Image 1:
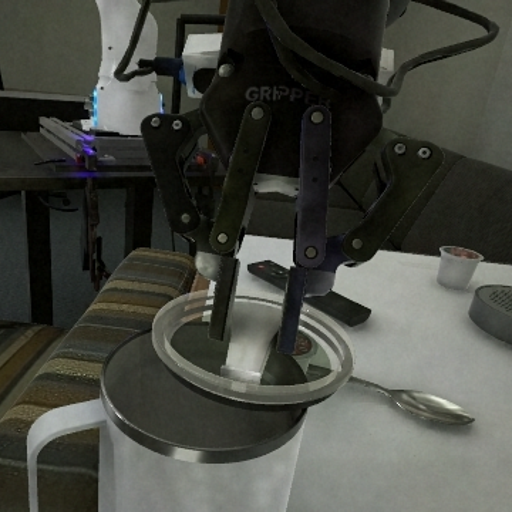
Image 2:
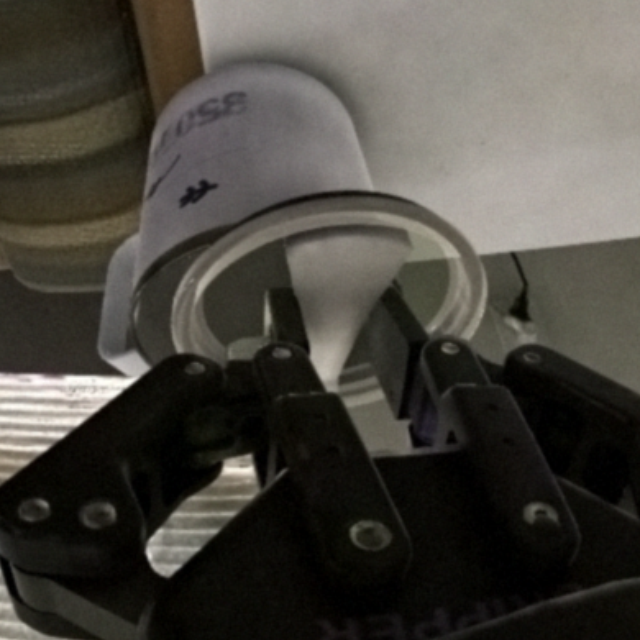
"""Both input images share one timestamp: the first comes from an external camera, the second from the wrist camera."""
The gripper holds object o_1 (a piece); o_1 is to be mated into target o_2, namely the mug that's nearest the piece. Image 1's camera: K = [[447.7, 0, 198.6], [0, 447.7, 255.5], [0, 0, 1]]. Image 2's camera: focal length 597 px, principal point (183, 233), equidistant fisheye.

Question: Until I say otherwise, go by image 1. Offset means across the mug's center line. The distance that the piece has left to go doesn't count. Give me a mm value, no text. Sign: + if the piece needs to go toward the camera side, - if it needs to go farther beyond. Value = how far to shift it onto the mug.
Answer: 17
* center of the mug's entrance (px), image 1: (206, 372)
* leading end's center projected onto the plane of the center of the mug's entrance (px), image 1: (248, 355)
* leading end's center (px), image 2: (328, 301)

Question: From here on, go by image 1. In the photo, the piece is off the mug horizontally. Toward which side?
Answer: The right side

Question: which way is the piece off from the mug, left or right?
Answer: right
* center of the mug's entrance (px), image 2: (268, 333)
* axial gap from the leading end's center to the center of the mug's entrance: 3 mm
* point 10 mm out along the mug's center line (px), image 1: (208, 352)
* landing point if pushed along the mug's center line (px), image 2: (327, 294)
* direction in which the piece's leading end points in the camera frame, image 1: [-0.09, 0.93, 0.34]
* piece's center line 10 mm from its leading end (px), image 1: (252, 331)
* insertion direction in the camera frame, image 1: [-0.09, 0.93, 0.36]
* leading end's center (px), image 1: (249, 351)
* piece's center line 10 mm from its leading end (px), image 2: (332, 328)

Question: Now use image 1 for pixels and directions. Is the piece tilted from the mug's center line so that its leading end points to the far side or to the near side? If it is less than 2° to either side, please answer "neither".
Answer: neither
